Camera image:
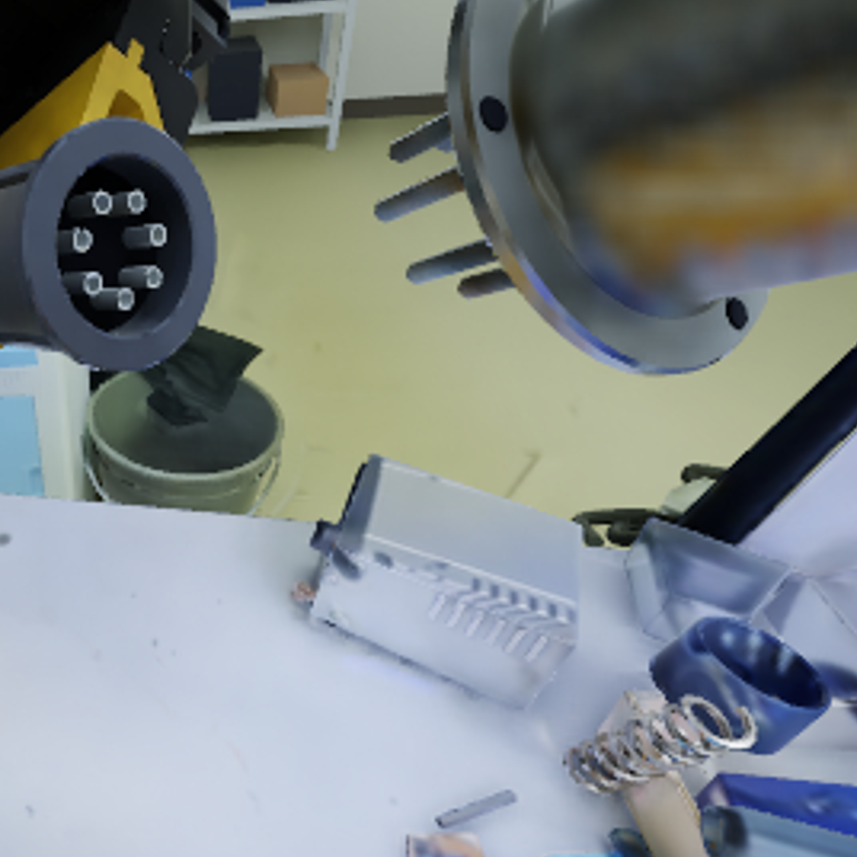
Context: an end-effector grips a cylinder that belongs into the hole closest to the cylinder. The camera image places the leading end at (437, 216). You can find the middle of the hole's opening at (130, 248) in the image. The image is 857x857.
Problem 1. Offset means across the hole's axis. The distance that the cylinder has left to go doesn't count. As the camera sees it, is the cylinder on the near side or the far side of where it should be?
the far side

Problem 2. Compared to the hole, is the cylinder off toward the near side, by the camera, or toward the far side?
Toward the far side, 2 mm.

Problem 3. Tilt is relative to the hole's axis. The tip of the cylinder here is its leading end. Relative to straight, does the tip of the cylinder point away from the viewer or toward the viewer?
away

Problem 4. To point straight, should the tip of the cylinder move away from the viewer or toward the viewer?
toward

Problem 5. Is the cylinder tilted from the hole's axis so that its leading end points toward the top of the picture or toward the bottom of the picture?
down

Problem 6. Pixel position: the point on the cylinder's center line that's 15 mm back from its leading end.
(662, 126)

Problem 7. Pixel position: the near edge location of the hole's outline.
(57, 254)

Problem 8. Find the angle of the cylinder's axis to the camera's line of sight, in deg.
53°

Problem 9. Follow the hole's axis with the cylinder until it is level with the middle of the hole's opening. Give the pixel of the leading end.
(144, 243)
